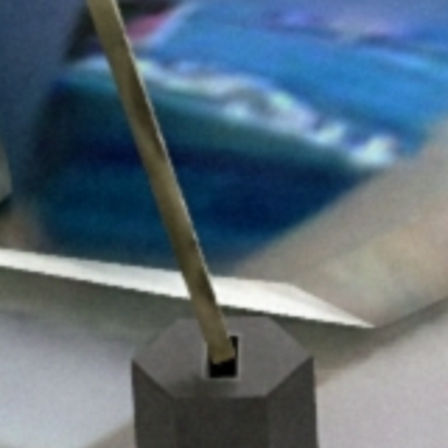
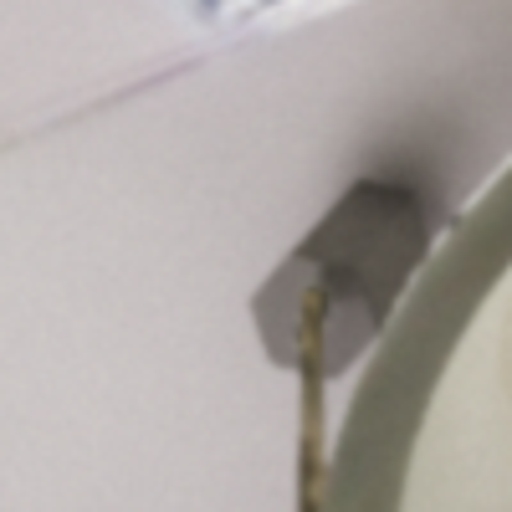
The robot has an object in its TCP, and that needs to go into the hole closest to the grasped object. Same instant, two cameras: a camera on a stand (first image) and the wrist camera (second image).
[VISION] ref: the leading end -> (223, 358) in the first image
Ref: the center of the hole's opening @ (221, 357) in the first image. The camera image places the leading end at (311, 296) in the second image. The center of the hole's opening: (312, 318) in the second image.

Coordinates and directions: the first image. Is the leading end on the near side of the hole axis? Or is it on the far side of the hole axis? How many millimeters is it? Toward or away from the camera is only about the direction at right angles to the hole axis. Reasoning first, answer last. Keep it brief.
The first image: leading end at (223, 358), hole at (221, 357)
The second image: leading end at (311, 296), hole at (312, 318)
Let g be the gap along the axis, d the offset away from the first image's camera, and s the offset to the right in the first image
s ≈ 0.2 mm
In the first image it looks -0.1 mm out along the axis: 0.86 g + 0.51 d = -0.1
In the second image it looks -1.7 mm out along the axis: 0.39 g + 0.82 d + 0.42 s = -1.7
Solving: g = 1.6 mm, d = -3.0 mm
So: near side, 3.0 mm
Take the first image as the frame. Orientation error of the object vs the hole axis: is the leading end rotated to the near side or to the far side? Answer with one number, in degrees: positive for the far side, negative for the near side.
-3
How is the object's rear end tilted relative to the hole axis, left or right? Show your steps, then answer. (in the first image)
Leading end at (223, 358)
30 mm back along its center line: (115, 42)
If it were straight, that would be at (205, 37)
The difference has a component of 89.7 px left
At about 12.44 px/mm, that's 89.7 / 12.44 = 7.2 mm
Its rear end leans asin(7.2 / 30) = 14° that way, so its leading end points right
So: left
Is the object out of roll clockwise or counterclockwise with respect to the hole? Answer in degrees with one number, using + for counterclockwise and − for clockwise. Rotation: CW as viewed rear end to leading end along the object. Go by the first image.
9
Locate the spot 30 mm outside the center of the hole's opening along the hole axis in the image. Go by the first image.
(203, 37)
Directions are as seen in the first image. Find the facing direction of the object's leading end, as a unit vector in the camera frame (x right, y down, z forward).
[0.30, 0.86, 0.42]
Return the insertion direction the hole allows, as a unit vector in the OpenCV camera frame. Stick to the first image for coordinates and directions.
[0.06, 0.87, 0.49]
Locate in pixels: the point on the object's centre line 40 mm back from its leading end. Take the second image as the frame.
(310, 499)
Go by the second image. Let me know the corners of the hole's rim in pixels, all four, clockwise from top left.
(306, 286), (330, 292), (319, 349), (296, 343)
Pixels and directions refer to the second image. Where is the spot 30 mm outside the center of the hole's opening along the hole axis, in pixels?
(231, 429)
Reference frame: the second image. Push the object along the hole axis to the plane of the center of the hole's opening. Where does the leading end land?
(315, 291)
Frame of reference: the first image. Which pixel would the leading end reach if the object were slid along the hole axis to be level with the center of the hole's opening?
(224, 375)
